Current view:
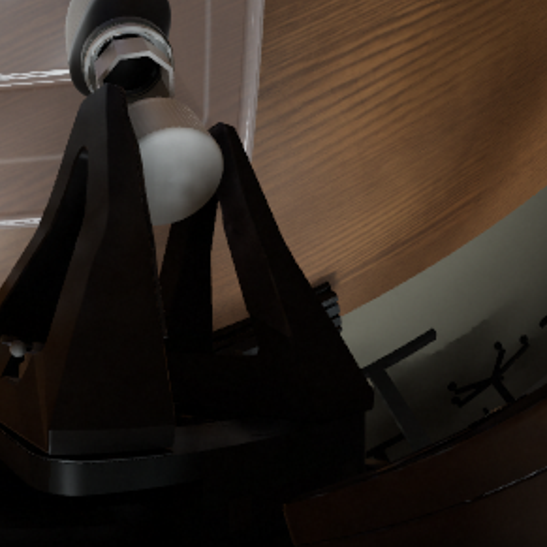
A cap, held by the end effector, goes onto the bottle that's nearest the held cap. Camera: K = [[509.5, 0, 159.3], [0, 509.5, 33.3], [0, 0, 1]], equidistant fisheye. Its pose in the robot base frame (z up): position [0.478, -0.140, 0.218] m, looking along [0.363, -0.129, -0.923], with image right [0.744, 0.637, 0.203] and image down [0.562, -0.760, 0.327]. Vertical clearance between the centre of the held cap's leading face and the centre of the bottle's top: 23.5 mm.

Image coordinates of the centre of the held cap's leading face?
(149, 147)
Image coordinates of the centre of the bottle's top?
(137, 88)
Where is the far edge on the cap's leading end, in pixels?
(164, 187)
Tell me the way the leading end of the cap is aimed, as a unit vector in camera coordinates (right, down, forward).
[-0.32, -0.32, 0.89]
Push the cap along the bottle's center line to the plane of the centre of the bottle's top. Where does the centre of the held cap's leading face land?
(135, 106)
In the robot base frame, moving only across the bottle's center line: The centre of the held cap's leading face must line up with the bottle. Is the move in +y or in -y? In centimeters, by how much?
0.52 cm +y
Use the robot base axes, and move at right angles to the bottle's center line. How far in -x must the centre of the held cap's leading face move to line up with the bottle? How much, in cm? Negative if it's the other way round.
+0.36
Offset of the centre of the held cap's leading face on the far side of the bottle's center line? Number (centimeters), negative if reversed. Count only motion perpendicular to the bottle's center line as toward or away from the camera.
+0.58
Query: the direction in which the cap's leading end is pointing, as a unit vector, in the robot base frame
[-0.09, -0.07, -0.99]
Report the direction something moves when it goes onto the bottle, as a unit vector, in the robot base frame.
[0.00, 0.00, -1.00]
